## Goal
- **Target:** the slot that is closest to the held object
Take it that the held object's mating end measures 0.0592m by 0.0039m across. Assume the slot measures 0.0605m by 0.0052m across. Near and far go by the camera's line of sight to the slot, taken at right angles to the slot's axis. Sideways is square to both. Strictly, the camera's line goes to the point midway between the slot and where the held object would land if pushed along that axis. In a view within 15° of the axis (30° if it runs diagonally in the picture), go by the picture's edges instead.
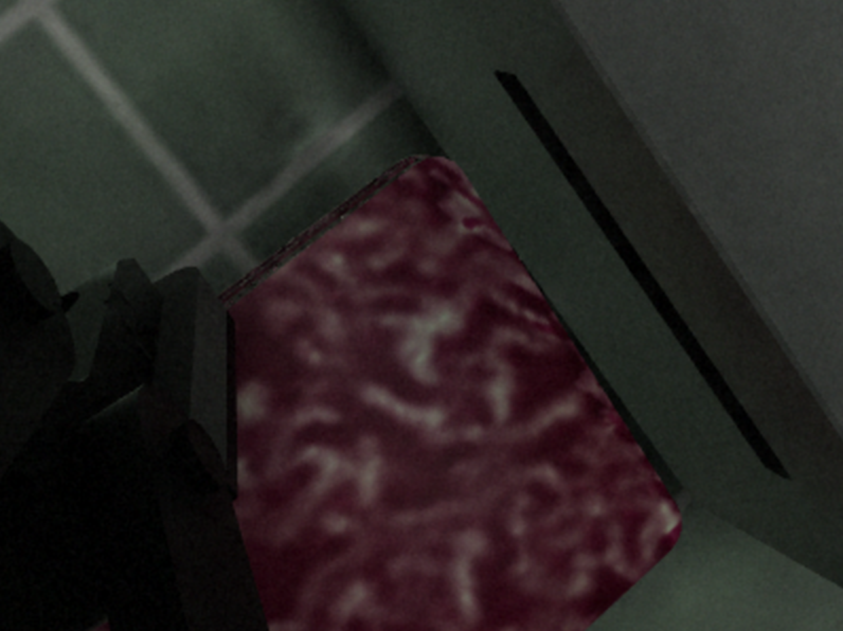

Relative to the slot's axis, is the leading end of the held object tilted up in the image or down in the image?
Down
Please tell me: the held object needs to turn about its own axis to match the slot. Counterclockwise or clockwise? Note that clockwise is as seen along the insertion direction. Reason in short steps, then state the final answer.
Across its leading end, its midline runs from [450, 151] to [678, 516]
Matched to the slot, that would run from [446, 150] to [684, 520]
So it's rolled about 3° clockwise
Answer: Counterclockwise
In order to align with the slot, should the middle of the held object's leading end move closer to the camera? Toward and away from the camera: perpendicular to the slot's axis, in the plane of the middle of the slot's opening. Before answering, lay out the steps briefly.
Leading end at [569, 342], slot at [647, 282]
Gap along the axis ≈ 10.1 mm
Pushed straight in, it lands at [631, 285]
Its miss has a component of 14.0 px farther from the camera
Scale that way ≈ 2.69 px/mm
Offset = 14.0 / 2.69 = 5.2 mm
Answer: Yes
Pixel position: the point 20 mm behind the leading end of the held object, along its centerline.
[437, 452]
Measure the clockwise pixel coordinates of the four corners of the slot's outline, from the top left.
[491, 70], [512, 70], [794, 482], [765, 468]
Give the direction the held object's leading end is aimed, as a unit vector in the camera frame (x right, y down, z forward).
[0.79, -0.57, 0.24]
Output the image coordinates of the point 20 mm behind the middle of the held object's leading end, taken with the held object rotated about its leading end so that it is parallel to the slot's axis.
[442, 459]
